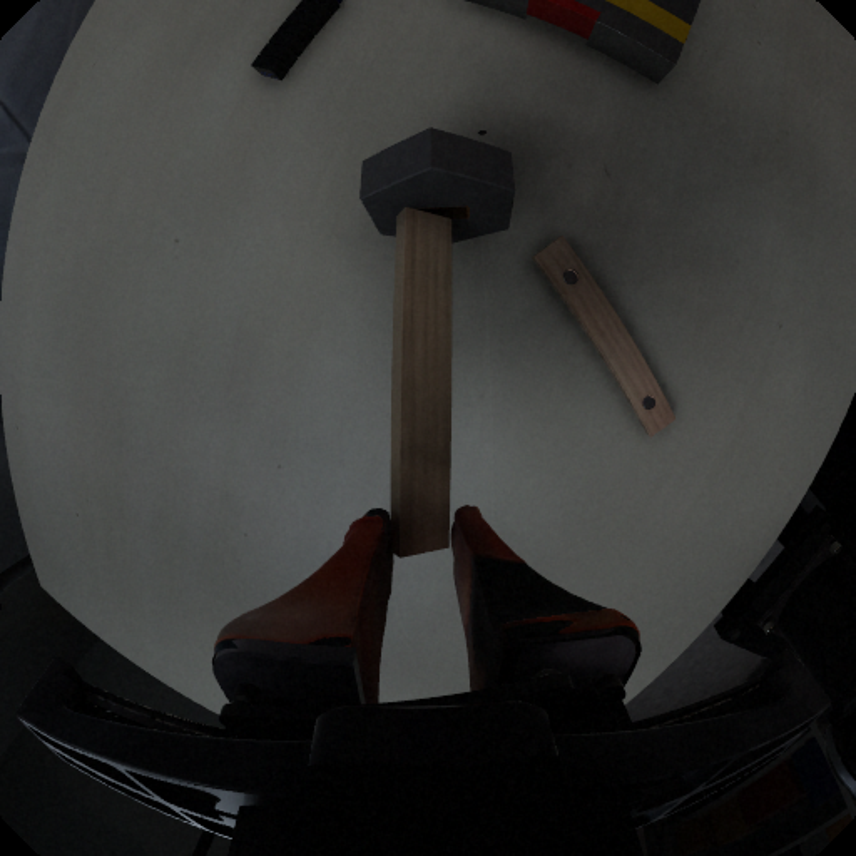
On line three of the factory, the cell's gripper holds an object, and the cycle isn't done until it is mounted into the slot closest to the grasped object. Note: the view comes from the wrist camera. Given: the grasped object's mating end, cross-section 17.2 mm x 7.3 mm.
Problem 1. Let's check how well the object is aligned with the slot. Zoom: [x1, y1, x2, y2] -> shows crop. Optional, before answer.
[310, 190, 570, 450]
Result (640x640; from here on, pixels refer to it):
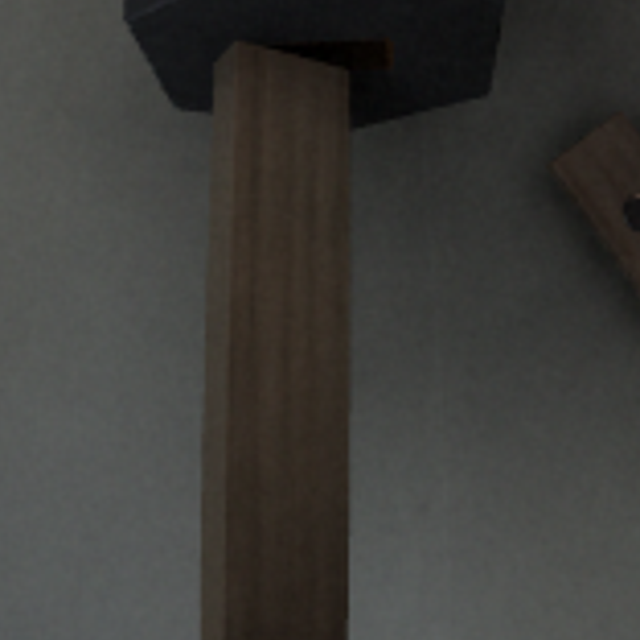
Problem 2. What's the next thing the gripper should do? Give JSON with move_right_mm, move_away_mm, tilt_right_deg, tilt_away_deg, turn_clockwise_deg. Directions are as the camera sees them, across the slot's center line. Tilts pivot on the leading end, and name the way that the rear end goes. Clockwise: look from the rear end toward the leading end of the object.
{"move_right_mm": 5.3, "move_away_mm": 0.1, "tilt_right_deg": 1, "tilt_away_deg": 1, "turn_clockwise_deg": -35}
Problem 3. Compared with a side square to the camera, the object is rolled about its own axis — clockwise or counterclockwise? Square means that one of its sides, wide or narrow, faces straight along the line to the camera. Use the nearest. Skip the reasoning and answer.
clockwise
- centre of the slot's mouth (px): (321, 56)
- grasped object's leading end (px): (282, 64)
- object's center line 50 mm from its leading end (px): (278, 424)
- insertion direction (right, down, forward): [0.00, -1.00, -0.04]
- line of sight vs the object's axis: 60°
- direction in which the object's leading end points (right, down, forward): [0.01, -1.00, -0.01]
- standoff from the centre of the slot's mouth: 1 mm
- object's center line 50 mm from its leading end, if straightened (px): (283, 425)
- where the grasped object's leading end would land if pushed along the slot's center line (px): (282, 56)
